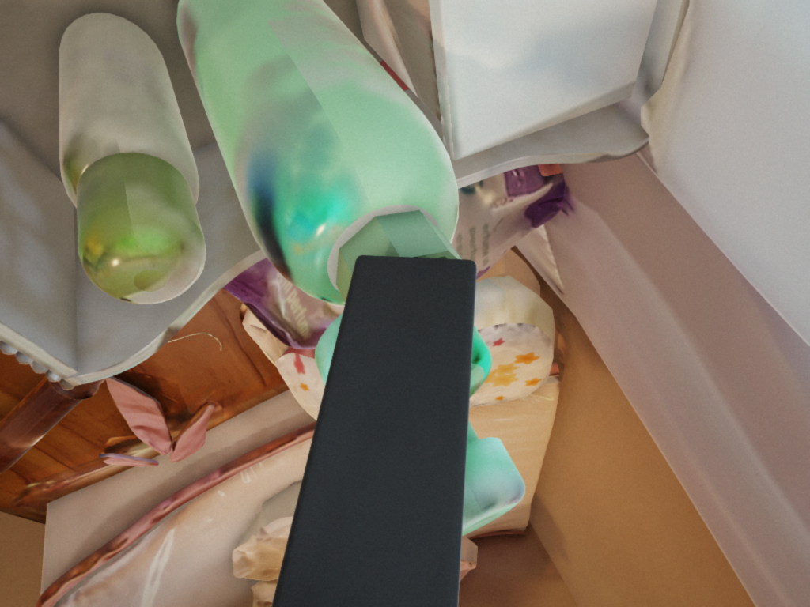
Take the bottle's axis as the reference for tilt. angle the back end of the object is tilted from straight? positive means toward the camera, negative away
-4.6°
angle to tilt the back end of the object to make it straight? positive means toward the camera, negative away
+4.6°
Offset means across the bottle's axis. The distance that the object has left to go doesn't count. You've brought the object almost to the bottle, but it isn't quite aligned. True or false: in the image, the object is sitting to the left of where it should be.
True
